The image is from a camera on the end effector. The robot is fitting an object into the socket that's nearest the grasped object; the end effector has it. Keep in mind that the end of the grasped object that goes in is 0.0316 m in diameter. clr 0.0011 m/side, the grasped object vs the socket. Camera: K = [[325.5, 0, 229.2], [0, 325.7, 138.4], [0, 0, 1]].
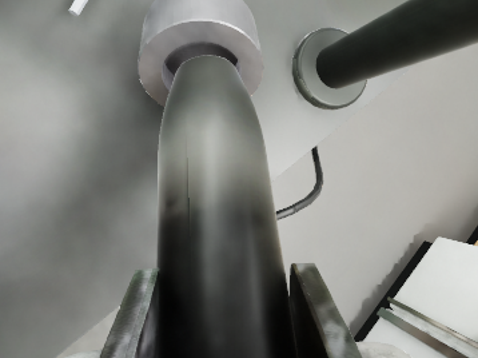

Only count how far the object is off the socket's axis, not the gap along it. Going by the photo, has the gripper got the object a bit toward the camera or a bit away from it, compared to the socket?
A bit toward the camera, 3 mm.
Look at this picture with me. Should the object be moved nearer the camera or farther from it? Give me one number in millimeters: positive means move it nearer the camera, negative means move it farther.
-3 mm
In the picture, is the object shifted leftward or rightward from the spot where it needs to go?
It's shifted rightward.
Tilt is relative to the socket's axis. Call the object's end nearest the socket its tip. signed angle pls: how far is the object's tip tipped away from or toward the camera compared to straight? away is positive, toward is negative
-11°
